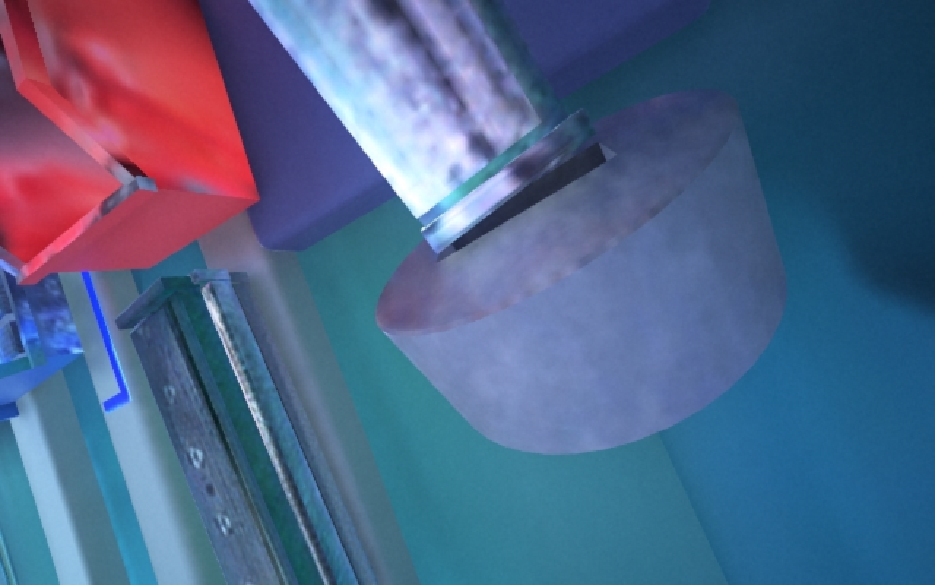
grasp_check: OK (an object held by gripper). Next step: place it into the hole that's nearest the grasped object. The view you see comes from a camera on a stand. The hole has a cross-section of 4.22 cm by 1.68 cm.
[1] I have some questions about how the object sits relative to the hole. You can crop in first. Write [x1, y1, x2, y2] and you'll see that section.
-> [320, 0, 720, 400]
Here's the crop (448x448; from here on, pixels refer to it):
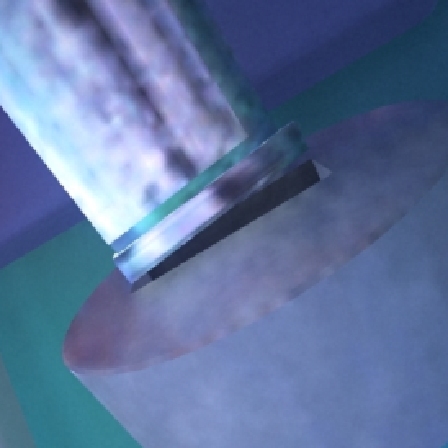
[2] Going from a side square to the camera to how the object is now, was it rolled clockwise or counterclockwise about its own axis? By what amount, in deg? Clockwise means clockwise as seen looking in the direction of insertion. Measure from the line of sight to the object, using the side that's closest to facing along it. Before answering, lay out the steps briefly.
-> Across its leading end, its midline runs from (130,278) to (294,154)
Square to the camera, that would run from (131,275) to (301,152)
So it's rolled about 10° counterclockwise
Final answer: 10 deg counterclockwise
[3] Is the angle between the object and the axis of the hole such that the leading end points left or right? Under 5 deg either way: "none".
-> none
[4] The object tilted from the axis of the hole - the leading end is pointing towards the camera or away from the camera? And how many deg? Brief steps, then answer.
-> If it were straight, the object would be seen about 77° from end-on
It's seen about 83° from end-on
Its tail end leans 83 - 77 = 6° away from the camera, so its leading end points towards the camera
Final answer: 6 deg towards
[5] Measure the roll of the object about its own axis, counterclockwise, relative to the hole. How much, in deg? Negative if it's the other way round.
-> 18
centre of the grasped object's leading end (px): (210,218)
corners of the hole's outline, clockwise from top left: (141,264), (311,158), (333,172), (128,295)
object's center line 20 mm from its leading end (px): (149,126)
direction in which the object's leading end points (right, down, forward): [0.59, 0.76, 0.27]
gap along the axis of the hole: 2.7 mm
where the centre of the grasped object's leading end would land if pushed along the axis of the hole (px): (217,229)
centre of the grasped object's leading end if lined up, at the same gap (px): (212,216)
